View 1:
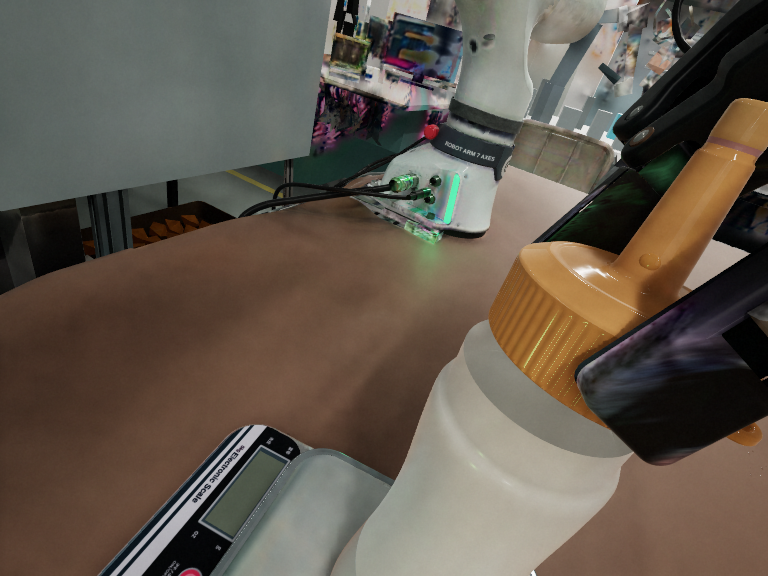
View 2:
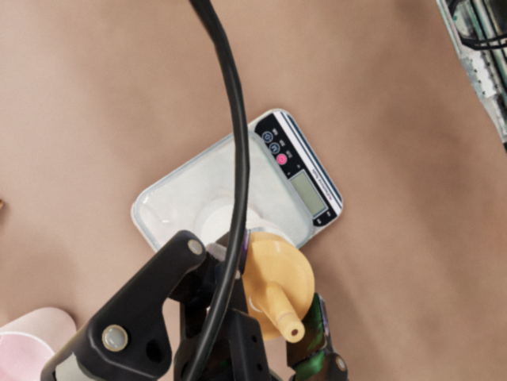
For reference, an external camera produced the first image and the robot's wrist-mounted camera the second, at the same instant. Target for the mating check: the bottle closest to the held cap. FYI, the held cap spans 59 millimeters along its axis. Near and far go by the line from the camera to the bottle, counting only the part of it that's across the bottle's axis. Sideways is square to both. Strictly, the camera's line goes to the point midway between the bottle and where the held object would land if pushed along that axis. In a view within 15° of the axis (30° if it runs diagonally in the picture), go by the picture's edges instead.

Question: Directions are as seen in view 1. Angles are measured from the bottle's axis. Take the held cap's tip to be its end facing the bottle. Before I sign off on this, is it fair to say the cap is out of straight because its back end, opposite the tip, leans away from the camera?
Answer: Yes
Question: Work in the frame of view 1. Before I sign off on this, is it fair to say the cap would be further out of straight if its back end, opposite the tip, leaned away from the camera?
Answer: Yes
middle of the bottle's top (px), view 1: (529, 409)
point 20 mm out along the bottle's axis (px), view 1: (562, 355)
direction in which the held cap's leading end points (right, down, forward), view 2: [-0.23, -0.11, 0.97]
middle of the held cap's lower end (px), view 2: (257, 278)
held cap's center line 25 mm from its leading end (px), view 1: (650, 269)
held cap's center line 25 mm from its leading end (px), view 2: (270, 297)
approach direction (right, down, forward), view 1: [-0.24, 0.82, 0.52]
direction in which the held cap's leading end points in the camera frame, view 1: [-0.29, 0.84, 0.46]
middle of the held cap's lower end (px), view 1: (591, 357)
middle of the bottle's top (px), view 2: (256, 262)
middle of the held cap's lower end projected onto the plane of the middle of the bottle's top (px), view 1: (550, 417)
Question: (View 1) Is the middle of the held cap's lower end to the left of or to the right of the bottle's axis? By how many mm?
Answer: 5.4 mm right
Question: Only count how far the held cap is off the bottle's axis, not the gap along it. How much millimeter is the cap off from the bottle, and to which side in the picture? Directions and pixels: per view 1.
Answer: 5.4 mm to the right
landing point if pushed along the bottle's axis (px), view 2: (249, 268)
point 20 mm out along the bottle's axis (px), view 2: (264, 270)
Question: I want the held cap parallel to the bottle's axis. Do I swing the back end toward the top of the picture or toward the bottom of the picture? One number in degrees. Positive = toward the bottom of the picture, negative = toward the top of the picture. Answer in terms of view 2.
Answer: -4
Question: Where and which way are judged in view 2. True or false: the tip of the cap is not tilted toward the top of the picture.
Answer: False
